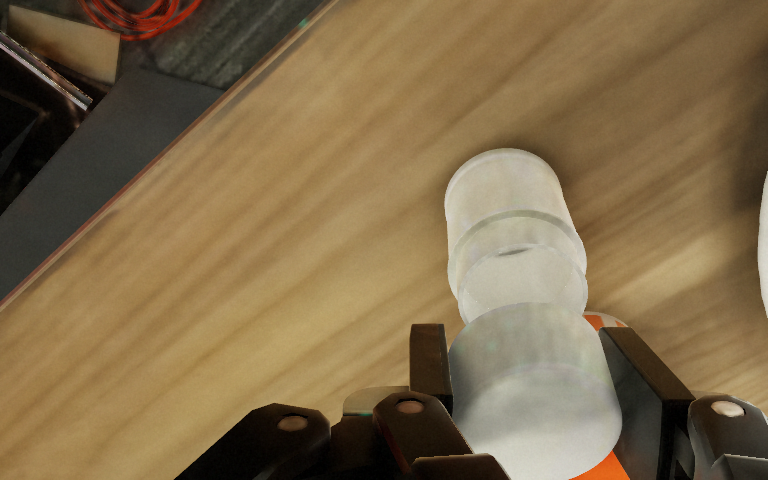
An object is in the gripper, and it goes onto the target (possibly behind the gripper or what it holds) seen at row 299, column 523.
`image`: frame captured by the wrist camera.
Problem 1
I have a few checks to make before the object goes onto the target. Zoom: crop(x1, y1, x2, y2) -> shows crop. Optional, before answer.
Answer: crop(360, 120, 720, 480)
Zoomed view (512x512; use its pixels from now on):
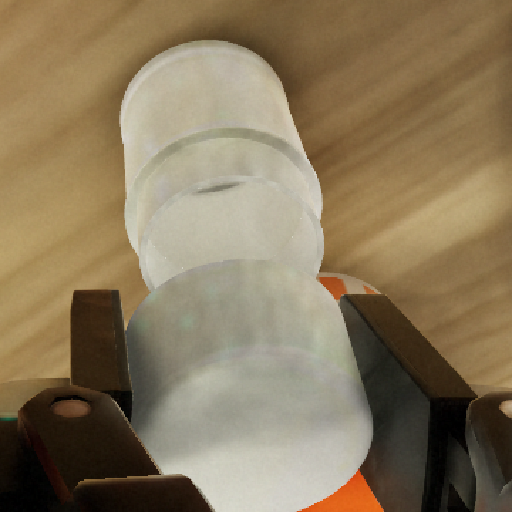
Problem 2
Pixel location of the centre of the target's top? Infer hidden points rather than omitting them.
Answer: (231, 255)
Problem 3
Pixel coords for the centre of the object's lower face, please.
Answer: (232, 343)
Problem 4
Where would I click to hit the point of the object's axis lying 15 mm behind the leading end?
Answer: (248, 420)
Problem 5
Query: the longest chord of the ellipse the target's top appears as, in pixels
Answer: 186
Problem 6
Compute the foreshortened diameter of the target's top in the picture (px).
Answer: 149
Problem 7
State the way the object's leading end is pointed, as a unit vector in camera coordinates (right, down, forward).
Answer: [0.00, -0.58, 0.81]
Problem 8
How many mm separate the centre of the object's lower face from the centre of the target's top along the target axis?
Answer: 18 mm
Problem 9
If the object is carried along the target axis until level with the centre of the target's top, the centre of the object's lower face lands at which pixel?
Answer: (218, 269)
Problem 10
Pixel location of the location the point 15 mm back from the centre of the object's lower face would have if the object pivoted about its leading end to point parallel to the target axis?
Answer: (247, 415)
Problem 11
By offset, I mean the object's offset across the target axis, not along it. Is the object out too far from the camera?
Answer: Yes
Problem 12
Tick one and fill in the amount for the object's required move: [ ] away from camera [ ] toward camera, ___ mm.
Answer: Toward camera, 2 mm
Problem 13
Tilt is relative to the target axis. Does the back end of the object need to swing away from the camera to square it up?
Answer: No
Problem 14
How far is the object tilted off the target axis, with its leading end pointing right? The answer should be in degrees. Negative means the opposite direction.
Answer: 0
